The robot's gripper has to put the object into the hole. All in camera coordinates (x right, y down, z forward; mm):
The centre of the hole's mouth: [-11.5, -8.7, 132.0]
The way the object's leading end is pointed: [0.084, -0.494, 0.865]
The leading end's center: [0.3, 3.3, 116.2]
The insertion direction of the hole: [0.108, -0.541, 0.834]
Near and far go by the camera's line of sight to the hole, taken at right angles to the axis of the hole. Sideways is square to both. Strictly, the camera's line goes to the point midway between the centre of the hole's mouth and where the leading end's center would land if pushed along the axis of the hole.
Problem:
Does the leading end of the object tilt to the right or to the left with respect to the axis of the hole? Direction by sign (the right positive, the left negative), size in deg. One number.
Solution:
-1
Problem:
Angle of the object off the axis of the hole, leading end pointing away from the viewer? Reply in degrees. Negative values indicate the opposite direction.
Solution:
3
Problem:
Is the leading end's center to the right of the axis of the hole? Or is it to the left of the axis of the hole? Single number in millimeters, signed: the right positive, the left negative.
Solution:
13.8
